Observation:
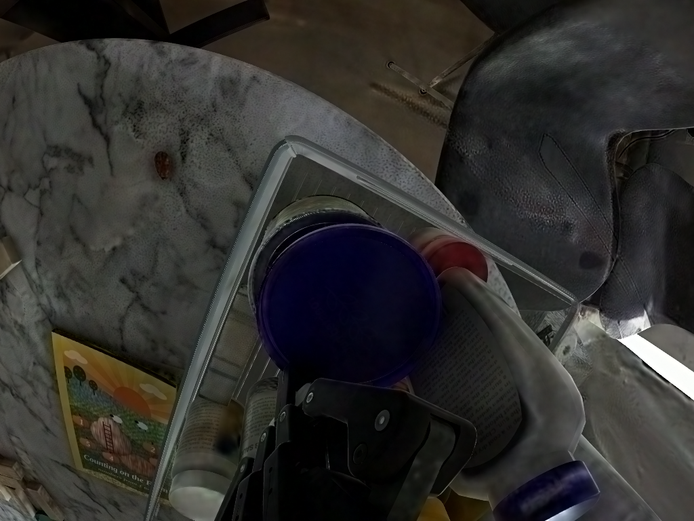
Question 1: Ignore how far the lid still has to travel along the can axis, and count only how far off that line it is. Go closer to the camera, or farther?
Closer.
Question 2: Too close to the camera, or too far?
Too far.
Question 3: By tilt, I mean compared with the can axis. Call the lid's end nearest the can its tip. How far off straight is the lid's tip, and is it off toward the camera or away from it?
3°, away from the camera
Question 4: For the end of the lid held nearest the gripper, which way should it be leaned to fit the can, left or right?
right
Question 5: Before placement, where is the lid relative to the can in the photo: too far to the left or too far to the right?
It's too far to the right.
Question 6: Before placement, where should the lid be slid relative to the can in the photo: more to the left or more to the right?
It should be slid more to the left.
